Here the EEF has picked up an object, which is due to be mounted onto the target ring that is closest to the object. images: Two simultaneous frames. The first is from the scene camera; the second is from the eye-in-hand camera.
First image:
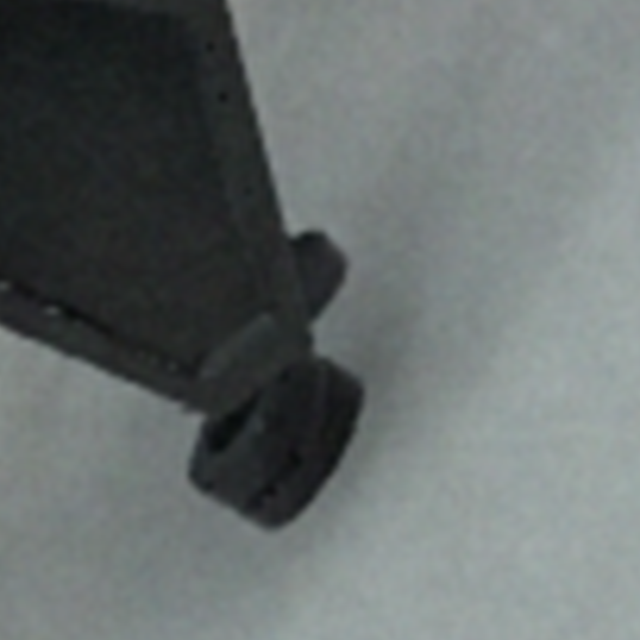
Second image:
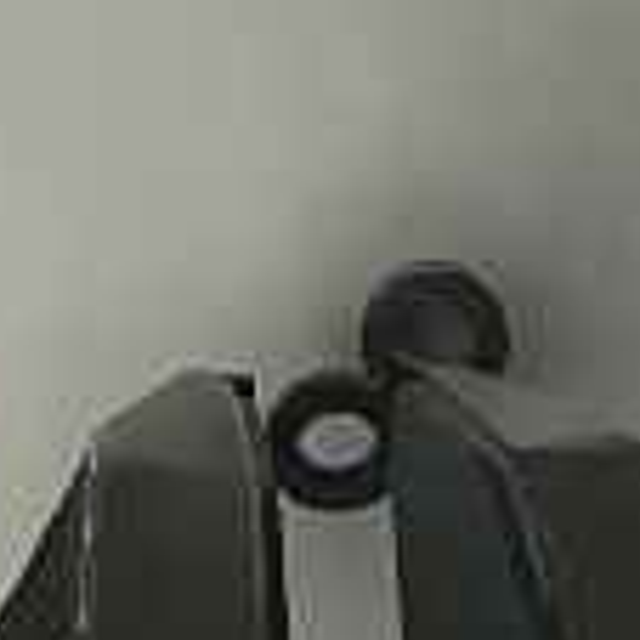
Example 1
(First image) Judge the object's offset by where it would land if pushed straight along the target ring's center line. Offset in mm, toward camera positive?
6.7 mm
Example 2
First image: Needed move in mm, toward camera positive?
-6.7 mm
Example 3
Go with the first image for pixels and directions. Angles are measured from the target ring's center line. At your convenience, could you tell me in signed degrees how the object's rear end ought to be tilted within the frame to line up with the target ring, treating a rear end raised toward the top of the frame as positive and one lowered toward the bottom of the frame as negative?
-15°
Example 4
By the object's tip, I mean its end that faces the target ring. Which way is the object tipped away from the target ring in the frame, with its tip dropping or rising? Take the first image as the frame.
dropping
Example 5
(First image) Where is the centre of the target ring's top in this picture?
(236, 410)
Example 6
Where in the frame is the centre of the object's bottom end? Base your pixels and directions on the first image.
(279, 325)
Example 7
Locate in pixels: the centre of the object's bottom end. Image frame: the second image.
(336, 433)
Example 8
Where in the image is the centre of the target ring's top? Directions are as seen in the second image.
(435, 344)
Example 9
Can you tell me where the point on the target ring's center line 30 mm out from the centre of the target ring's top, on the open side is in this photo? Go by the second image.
(484, 474)
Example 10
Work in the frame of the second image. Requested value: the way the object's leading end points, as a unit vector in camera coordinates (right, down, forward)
[0.01, -0.45, 0.89]
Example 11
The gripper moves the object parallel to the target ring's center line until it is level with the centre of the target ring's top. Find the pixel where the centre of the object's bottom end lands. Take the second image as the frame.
(335, 424)
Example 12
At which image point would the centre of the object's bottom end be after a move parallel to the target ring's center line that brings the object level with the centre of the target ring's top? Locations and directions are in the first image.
(319, 348)
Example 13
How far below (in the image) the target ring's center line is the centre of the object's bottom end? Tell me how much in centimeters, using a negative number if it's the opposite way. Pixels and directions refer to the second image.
0.53
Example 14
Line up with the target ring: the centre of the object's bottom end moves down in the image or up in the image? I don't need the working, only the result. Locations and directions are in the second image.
up
